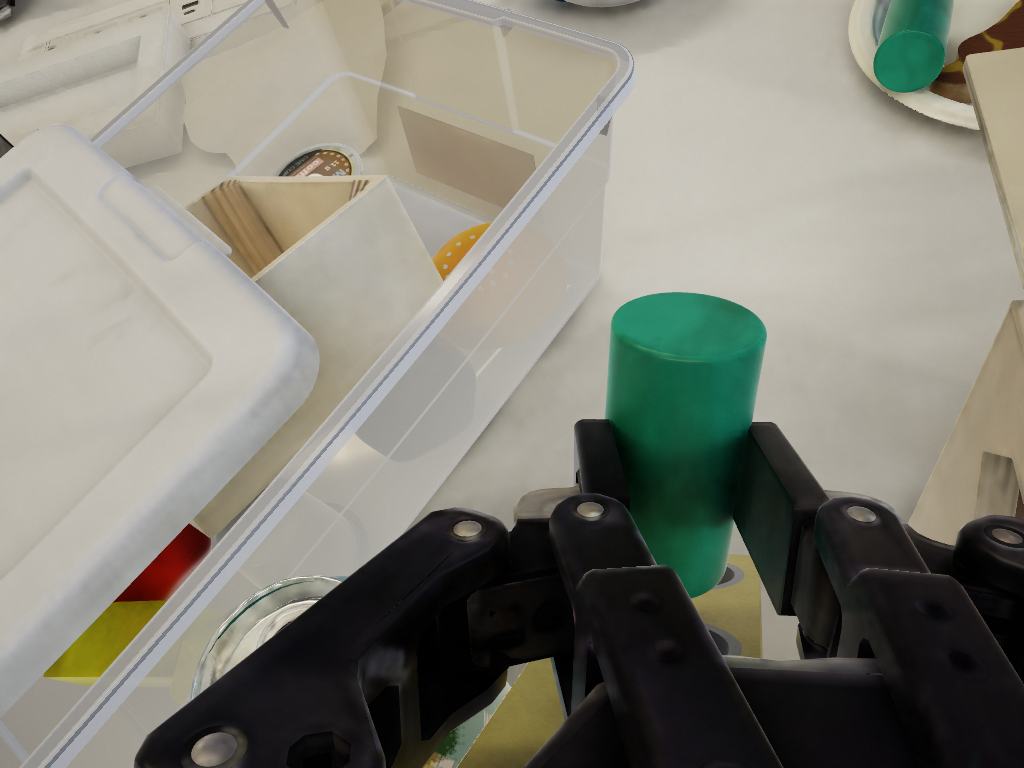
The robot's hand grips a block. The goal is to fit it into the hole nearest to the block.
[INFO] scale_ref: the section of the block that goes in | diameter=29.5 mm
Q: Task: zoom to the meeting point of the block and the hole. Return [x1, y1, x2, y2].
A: [390, 270, 880, 760]
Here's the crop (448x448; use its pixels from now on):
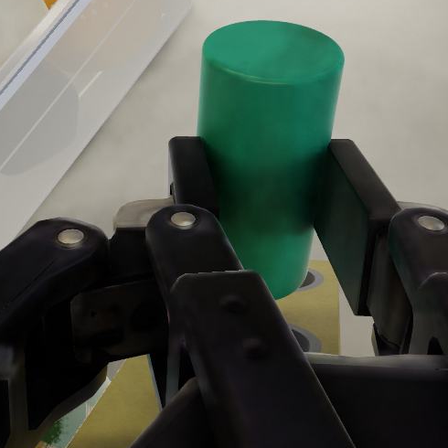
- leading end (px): (247, 261)
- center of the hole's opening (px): (246, 341)
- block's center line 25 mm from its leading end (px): (256, 180)
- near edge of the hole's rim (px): (246, 366)
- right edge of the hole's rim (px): (309, 343)
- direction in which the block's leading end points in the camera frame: [0.01, 0.86, 0.51]
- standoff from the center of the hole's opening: 19 mm
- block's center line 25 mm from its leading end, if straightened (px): (245, 162)
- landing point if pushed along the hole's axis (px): (248, 333)
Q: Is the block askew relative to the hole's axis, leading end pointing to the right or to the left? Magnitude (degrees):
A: 5.7° left
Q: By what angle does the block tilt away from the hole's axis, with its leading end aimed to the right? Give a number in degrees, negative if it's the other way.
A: -5.7
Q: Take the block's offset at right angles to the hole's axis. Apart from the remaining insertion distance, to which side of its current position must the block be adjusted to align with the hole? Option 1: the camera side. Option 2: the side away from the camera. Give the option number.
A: 1
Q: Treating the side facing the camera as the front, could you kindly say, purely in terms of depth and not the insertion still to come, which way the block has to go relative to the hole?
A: Toward the front
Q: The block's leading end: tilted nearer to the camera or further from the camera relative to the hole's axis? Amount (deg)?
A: 27.0° further
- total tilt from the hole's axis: 27.5°
